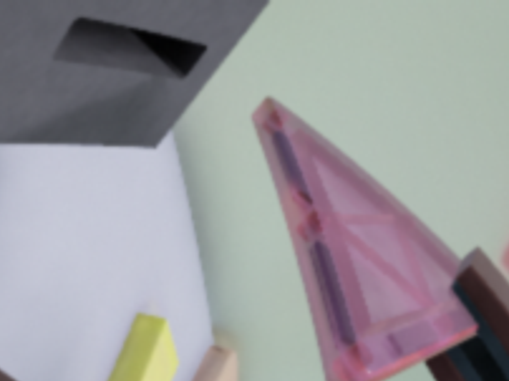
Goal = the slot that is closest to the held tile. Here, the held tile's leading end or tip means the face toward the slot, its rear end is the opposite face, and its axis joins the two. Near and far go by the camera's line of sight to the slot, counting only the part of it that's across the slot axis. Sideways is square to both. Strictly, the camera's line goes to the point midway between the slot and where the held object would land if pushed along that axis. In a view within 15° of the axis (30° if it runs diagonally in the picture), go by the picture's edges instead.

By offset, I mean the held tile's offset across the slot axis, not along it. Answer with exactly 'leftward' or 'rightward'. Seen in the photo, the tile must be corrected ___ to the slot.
leftward
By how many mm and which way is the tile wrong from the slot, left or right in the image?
9 mm right
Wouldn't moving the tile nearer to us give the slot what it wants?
Yes
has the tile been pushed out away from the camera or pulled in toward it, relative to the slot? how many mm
pushed out away from the camera, 15 mm
